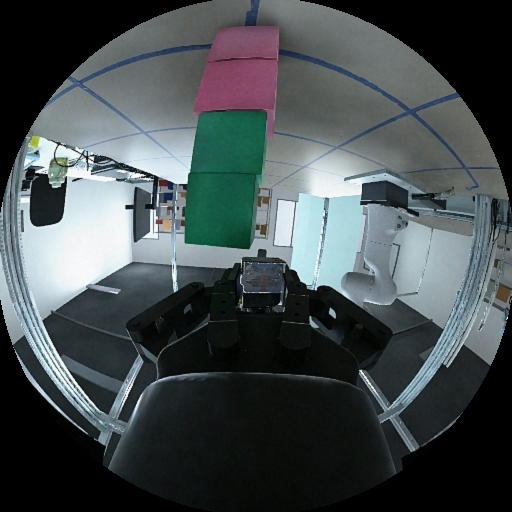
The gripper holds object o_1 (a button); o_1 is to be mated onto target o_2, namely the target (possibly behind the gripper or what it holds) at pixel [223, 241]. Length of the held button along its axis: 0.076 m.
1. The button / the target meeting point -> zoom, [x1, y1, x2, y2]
[90, 190, 320, 420]
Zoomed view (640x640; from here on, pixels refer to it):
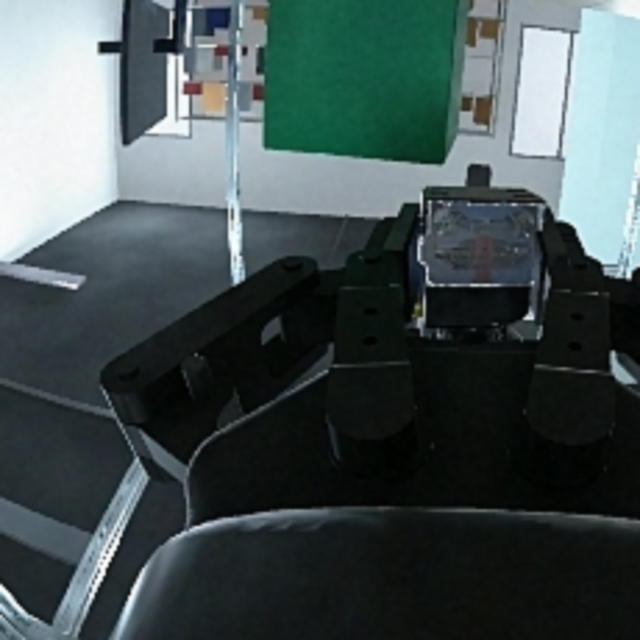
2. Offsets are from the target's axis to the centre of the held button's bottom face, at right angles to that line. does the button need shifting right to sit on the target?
no
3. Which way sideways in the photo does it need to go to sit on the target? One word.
left
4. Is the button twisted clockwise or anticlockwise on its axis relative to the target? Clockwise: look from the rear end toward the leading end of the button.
clockwise
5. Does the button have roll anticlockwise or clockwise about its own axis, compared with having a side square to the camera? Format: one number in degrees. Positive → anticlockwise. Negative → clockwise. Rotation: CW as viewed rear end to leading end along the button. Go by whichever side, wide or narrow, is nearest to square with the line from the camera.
-8
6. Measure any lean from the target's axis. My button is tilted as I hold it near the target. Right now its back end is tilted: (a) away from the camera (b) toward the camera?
b
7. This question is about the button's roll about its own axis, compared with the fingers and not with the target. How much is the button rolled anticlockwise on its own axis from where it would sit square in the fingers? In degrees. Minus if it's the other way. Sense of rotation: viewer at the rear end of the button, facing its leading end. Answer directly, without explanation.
-7
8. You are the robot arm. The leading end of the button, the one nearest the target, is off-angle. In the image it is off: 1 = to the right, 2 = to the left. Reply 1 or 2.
2
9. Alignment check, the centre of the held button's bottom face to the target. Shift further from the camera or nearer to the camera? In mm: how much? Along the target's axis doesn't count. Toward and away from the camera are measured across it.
Can't tell exactly from this view: somewhere between 5.0 mm nearer and 12.0 mm further. A closer look or another angle would help.
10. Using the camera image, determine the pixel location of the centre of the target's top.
(371, 142)
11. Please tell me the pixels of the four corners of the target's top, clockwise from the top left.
(260, 149), (322, 125), (458, 137), (444, 166)
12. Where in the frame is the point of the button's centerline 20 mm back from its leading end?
(478, 258)
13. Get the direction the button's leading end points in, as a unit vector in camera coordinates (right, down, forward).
[0.04, -0.99, -0.12]
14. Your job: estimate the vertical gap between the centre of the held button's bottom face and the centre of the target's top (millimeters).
12.3
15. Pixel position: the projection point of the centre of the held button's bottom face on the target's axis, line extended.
(369, 182)
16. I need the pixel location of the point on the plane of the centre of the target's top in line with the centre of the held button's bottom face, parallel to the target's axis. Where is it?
(485, 151)
